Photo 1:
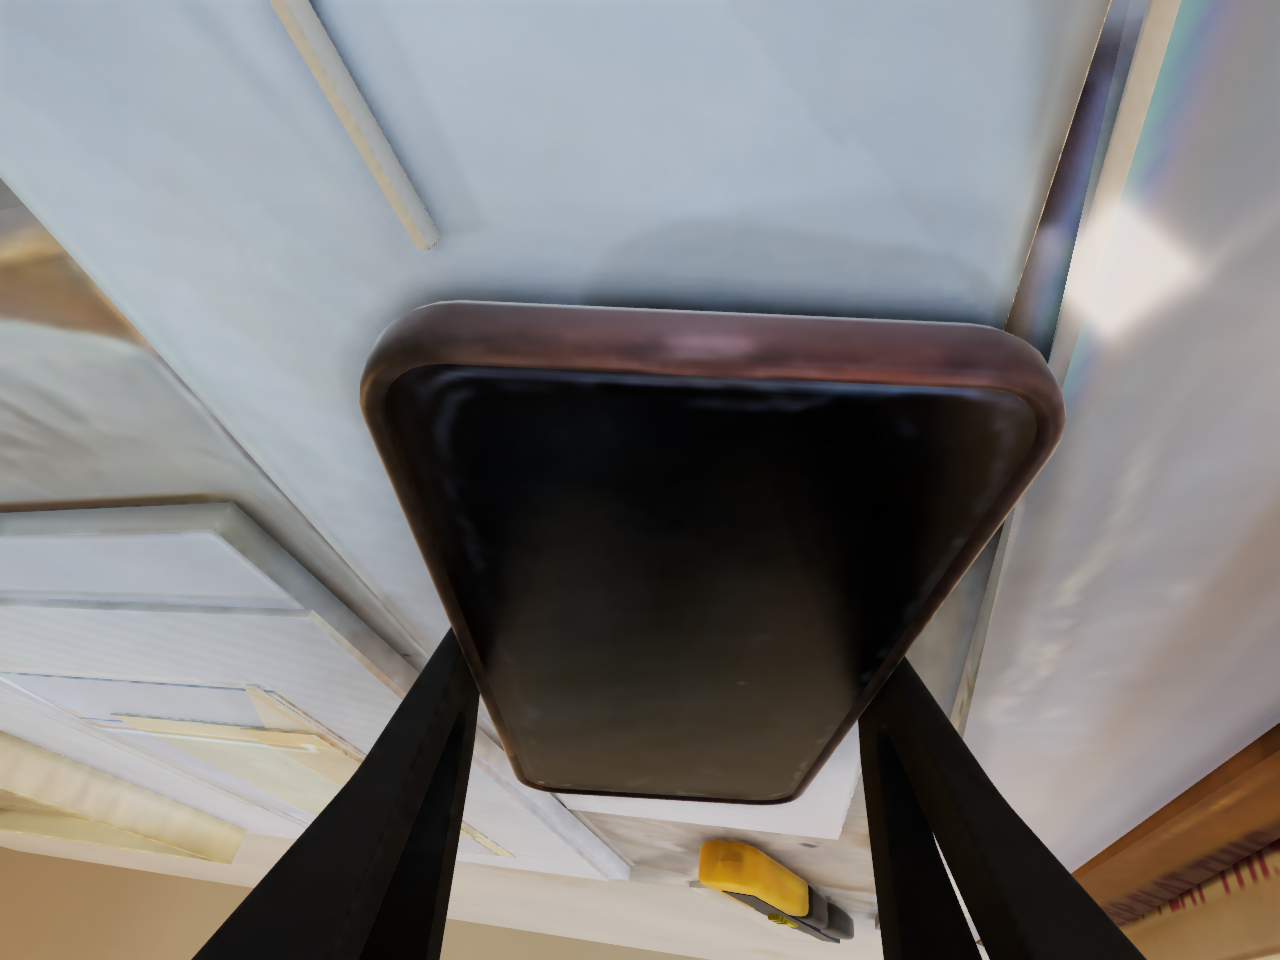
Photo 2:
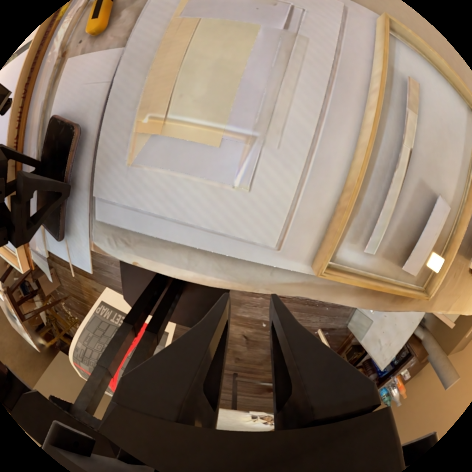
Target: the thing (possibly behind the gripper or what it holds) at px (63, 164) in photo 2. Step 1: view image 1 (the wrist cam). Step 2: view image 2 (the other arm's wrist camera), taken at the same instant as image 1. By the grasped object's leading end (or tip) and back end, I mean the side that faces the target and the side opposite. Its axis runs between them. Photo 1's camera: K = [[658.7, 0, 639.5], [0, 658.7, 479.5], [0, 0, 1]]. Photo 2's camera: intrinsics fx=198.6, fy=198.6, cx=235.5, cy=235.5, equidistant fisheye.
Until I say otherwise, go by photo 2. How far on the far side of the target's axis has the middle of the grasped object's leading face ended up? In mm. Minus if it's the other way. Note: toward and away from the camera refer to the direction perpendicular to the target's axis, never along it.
+14.6
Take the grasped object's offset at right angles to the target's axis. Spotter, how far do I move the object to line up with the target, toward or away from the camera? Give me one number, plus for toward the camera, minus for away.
+14.6 mm
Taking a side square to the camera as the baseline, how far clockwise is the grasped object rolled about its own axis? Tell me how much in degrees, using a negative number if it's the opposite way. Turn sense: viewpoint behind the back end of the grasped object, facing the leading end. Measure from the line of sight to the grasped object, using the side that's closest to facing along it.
+26
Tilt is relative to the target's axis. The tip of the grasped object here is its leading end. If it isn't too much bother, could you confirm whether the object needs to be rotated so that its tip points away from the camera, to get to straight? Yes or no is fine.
Yes
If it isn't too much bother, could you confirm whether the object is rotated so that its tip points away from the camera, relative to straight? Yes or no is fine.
No
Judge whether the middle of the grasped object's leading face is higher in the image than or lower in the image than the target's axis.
lower
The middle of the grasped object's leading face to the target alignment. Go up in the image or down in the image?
up
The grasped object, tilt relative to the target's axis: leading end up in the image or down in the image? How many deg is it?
2° down
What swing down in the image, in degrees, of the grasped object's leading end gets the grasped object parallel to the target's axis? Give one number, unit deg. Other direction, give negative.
-2
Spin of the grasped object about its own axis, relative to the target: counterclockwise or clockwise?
clockwise
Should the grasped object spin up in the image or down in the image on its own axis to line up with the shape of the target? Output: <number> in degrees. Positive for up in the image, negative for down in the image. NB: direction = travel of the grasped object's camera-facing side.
+11
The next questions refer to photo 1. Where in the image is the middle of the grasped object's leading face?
(673, 640)
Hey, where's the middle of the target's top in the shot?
(641, 658)
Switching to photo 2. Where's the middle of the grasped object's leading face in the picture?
(55, 179)
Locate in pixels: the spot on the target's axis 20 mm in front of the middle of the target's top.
(51, 166)
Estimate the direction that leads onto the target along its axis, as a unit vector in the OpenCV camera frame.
[0.07, -0.37, 0.93]
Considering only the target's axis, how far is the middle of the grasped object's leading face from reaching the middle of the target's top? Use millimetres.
4.9 mm
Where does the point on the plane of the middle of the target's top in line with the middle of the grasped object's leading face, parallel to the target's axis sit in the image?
(58, 178)
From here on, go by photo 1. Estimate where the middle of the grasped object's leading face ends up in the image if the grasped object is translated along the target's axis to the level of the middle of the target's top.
(675, 617)
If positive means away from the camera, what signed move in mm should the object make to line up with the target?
+20.9 mm
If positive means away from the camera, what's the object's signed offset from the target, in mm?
-20.9 mm
